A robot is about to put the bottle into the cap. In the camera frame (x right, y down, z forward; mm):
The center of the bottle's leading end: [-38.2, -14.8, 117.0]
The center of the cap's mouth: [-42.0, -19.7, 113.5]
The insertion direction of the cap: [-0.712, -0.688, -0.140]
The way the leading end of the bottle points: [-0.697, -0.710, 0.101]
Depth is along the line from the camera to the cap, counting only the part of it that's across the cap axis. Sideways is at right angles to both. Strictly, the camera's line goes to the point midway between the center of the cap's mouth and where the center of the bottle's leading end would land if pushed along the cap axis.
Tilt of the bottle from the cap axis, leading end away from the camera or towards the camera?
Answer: Away
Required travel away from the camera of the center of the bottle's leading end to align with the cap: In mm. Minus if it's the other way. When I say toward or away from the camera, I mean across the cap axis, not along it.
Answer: -3
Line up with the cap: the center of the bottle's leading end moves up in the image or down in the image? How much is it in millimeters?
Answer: Up, 1 mm
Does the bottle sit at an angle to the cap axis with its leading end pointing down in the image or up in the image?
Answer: Up
